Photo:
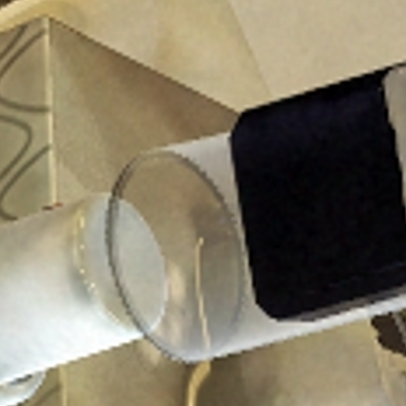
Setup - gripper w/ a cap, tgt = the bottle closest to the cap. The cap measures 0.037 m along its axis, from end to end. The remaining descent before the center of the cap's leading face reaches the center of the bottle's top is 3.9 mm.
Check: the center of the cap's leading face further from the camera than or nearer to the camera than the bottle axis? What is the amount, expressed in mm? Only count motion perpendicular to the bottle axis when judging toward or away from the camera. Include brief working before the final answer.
Leading end at [175, 255], bottle at [125, 262]
Gap along the axis ≈ 3.9 mm
Pushed straight on, it lands at [146, 266]
Its miss has a component of 19.3 px further from the camera
Scale that way ≈ 5.21 px/mm
Offset = 19.3 / 5.21 = 3.7 mm
So: Further, 3.7 mm

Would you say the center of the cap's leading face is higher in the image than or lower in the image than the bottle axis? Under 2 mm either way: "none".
none

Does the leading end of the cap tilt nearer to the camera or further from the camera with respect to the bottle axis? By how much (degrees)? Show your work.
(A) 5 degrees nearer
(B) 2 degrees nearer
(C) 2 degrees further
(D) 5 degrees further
If it were straight, the cap would be seen about 57° from end-on
It's seen about 52° from end-on
Its tail end leans 57 - 52 = 5° nearer to the camera, so its leading end points further from the camera
So: D

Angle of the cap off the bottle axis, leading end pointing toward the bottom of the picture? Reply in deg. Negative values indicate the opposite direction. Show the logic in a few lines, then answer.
Leading end at [175, 255]
10 mm back along its center line: [249, 237]
If it were straight, that would be at [250, 228]
The difference has a component of 7.7 px toward the bottom of the picture
At about 9.53 px/mm, that's 7.7 / 9.53 = 0.8 mm
Its tail end leans asin(0.8 / 10) = 5° that way, so its leading end points toward the top of the picture
So: -5
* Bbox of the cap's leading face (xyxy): [105, 149, 243, 362]
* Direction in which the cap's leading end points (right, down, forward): [-0.73, 0.19, 0.66]
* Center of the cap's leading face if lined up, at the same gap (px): [153, 252]
